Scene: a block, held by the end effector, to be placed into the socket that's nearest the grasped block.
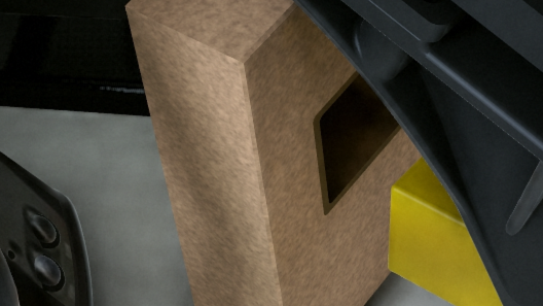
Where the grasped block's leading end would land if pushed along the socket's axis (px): (348, 155)
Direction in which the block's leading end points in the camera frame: [-0.78, -0.41, 0.47]
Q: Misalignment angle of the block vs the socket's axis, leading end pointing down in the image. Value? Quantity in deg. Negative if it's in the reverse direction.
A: -1
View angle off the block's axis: 68°
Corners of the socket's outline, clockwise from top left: (400, 27), (405, 116), (329, 205), (319, 119)
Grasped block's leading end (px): (422, 192)
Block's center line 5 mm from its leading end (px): (441, 202)
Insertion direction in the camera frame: [-0.79, -0.40, 0.46]
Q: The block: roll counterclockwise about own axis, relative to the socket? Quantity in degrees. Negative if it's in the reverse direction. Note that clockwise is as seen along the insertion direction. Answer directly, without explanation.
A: -8
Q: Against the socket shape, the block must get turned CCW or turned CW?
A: CCW
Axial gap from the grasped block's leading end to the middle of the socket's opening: 20.3 mm
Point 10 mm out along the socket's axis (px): (401, 135)
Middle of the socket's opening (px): (364, 117)
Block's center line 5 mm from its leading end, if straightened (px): (441, 202)
